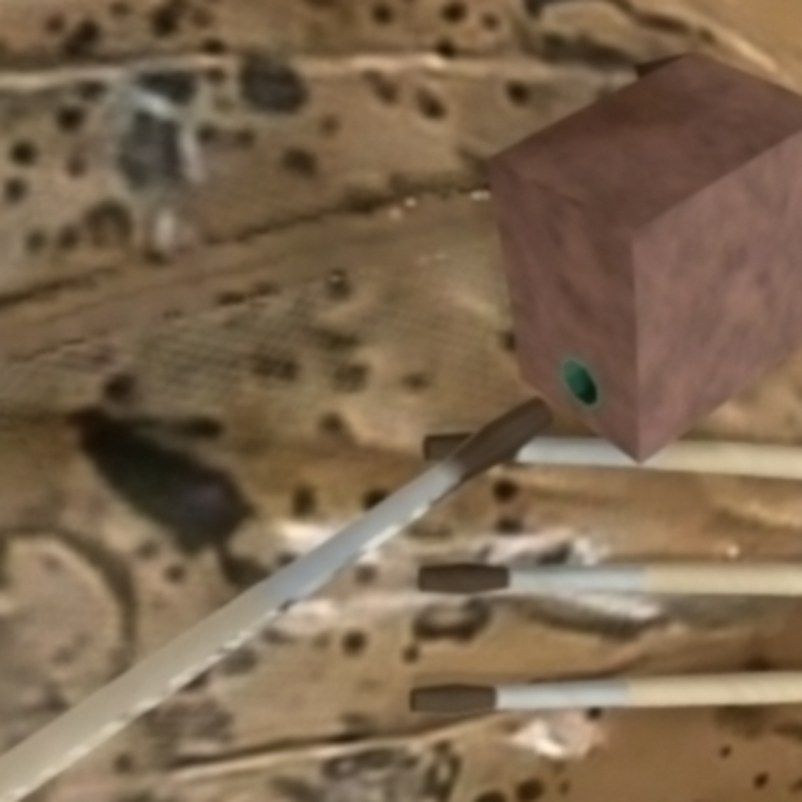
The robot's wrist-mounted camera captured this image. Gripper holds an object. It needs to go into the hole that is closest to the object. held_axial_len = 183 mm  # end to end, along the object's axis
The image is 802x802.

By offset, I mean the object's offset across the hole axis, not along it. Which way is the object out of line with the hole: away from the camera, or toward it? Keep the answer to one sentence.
It is out of line toward the camera.
